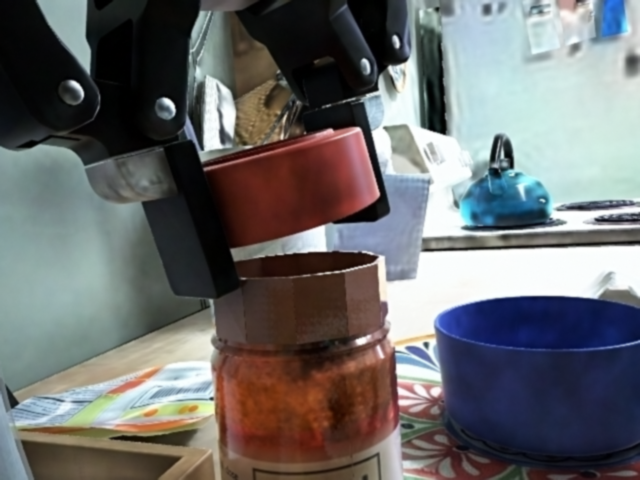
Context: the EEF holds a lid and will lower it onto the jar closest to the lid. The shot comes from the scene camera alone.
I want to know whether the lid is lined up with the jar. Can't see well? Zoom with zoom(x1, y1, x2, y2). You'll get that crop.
zoom(80, 0, 430, 350)
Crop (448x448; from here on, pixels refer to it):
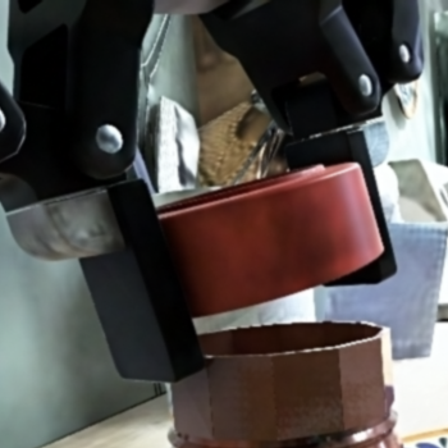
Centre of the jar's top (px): [276, 335]
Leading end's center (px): [259, 279]
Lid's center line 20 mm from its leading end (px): [234, 191]
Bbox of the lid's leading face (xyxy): [133, 244, 384, 322]
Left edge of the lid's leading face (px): [135, 313]
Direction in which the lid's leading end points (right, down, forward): [0.25, 0.95, 0.21]
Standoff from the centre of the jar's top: 12.5 mm
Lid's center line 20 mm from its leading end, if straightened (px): [251, 188]
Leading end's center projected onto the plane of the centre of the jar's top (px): [264, 335]
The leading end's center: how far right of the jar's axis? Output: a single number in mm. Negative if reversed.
-2.8
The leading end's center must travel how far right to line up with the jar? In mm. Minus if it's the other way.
+2.8
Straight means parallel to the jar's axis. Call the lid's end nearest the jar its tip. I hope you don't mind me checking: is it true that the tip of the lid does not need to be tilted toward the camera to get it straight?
No
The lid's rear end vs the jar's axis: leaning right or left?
Left
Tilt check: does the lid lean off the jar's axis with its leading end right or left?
Right
